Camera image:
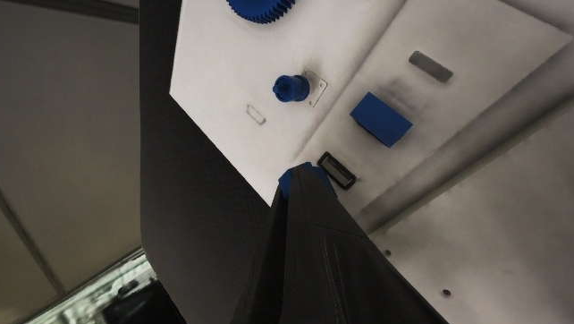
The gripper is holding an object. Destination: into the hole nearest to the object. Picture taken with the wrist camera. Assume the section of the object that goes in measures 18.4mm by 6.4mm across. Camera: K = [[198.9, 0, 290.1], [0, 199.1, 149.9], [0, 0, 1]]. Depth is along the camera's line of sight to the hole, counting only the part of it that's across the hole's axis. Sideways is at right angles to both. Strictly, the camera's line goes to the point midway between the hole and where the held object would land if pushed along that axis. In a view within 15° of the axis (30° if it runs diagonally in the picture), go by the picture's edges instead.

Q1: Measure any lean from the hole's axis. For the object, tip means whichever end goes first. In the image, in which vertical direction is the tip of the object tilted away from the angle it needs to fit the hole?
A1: Down
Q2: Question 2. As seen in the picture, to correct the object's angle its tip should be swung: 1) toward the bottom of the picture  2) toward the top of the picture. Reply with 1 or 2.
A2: 2
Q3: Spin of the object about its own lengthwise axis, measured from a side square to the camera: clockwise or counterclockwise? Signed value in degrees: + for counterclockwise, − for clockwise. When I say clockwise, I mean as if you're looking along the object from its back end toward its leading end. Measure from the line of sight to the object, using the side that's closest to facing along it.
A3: 32
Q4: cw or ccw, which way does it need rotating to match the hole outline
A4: ccw
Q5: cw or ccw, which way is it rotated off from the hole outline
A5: cw
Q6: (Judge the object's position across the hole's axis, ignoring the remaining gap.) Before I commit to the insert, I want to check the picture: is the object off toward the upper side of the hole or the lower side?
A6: It's off toward the lower side in the picture.
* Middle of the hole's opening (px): (335, 171)
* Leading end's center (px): (326, 184)
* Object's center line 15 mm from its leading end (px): (305, 184)
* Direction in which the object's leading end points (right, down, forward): [0.78, 0.12, 0.61]
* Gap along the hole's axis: 16 mm
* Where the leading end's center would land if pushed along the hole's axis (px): (337, 174)
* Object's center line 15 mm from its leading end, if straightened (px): (312, 197)
